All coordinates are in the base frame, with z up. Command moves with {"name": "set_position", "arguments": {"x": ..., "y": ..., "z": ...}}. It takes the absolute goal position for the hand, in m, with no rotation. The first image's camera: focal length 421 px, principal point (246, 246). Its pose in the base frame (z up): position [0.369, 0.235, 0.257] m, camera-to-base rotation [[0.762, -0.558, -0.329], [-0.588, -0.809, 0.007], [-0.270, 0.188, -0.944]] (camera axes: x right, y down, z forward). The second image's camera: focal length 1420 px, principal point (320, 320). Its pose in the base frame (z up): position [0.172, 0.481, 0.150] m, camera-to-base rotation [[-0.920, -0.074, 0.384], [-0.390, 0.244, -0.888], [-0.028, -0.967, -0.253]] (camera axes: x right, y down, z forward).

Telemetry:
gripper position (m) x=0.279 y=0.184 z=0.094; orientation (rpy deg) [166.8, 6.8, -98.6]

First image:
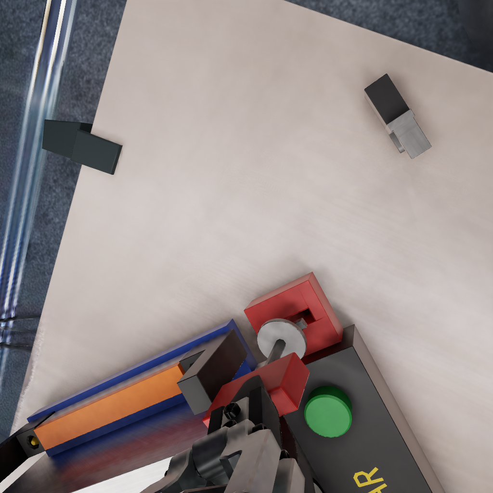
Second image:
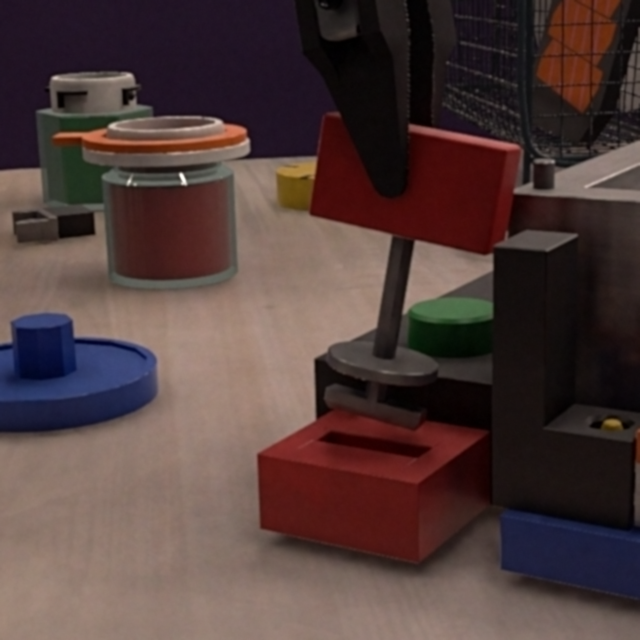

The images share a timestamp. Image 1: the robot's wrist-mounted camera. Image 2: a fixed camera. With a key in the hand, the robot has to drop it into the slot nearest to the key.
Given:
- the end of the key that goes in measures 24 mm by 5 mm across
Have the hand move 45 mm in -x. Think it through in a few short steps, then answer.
Now at x=0.279 y=0.184 z=0.094
Move by x=-0.045 y=0.000 z=0.000
x: 0.279 - 0.045 = 0.234
y: 0.184 + 0.000 = 0.184
z: 0.094 + 0.000 = 0.094
=> {"name": "set_position", "arguments": {"x": 0.234, "y": 0.184, "z": 0.094}}
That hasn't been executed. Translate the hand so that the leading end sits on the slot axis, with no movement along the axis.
{"name": "set_position", "arguments": {"x": 0.279, "y": 0.184, "z": 0.094}}
